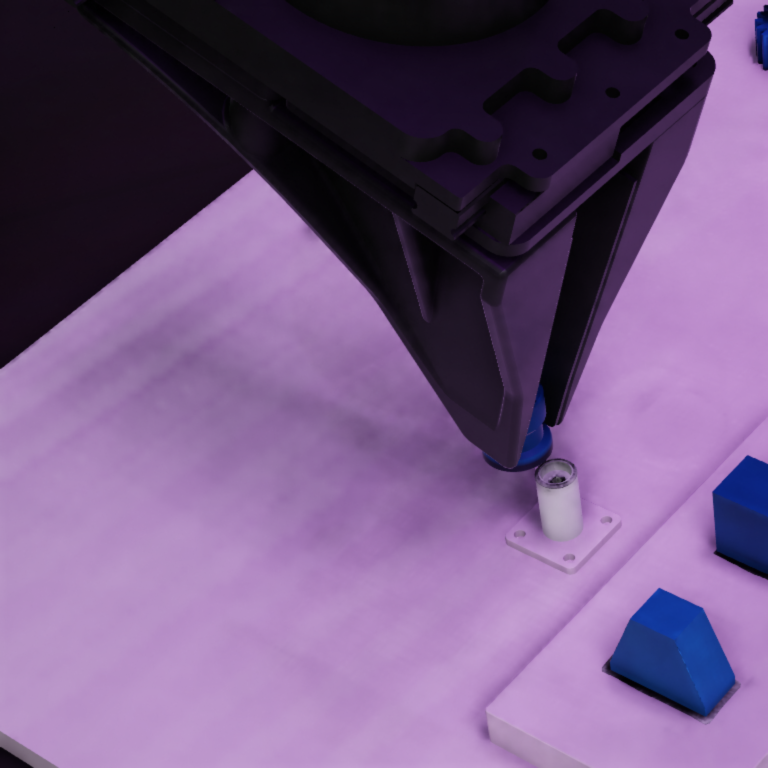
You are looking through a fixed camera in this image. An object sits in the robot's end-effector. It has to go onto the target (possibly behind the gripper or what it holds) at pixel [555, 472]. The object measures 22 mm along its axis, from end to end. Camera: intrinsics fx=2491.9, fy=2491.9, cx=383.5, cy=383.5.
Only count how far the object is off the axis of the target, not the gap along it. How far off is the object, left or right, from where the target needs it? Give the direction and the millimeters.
6.8 mm left
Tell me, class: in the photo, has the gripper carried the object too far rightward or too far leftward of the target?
It has carried it too far leftward.
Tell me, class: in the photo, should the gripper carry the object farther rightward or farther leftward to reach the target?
It should carry it farther rightward.
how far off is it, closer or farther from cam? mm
farther, 5.5 mm
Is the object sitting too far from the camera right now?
Yes
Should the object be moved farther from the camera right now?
No
